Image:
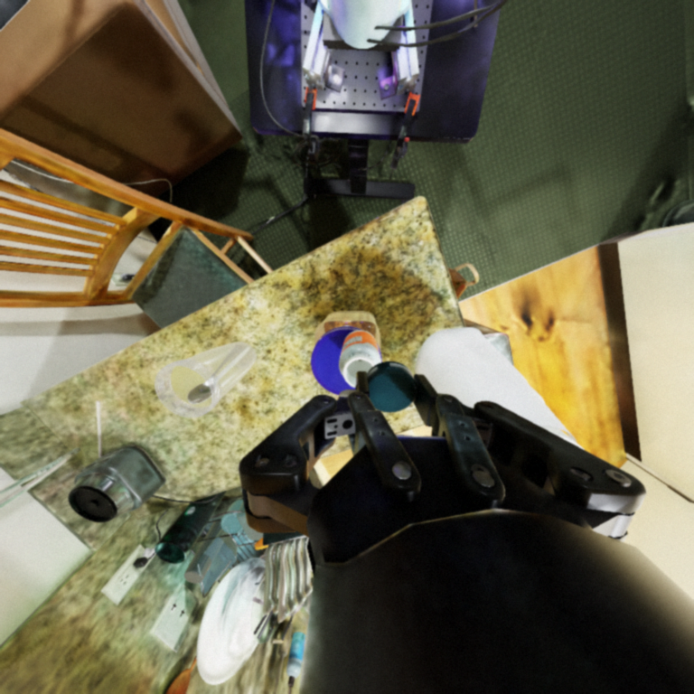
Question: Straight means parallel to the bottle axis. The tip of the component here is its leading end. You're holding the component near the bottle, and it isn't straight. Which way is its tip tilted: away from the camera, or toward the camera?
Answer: toward
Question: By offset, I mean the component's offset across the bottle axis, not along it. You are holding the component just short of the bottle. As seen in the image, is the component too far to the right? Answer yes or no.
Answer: Yes
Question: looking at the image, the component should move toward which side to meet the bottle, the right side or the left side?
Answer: the left side
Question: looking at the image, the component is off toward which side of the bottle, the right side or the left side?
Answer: the right side
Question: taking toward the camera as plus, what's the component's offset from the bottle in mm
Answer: +14.2 mm
